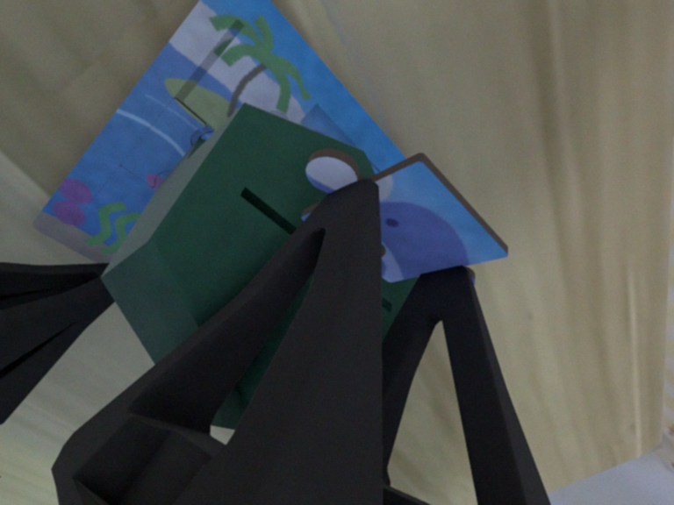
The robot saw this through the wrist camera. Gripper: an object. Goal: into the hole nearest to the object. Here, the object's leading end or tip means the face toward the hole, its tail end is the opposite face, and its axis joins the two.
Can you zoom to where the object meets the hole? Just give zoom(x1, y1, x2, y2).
zoom(160, 0, 550, 390)
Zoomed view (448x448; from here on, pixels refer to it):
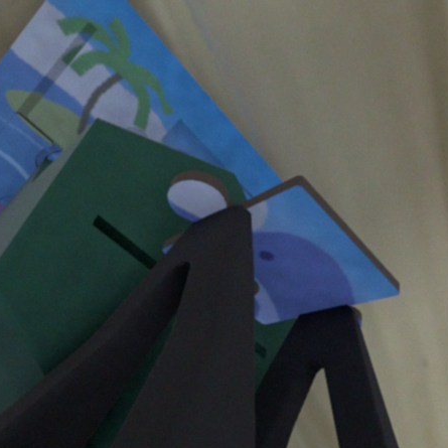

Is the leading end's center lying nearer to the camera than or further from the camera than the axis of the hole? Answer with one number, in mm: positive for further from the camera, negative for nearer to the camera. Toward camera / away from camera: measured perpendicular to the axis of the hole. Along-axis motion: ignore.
3.2

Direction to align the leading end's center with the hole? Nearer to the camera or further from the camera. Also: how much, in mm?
3.2 mm nearer

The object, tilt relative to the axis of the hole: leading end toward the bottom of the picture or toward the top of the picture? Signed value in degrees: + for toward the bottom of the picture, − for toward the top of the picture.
0

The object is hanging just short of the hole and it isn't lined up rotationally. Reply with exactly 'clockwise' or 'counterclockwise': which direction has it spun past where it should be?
counterclockwise

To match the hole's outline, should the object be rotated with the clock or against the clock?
with

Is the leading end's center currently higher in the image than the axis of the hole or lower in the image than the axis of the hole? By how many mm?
0.2 mm higher
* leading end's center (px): (217, 286)
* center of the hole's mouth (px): (192, 296)
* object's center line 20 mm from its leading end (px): (278, 266)
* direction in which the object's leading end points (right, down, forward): [-0.69, 0.23, 0.69]
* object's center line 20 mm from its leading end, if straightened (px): (278, 266)
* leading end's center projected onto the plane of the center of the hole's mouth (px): (199, 292)
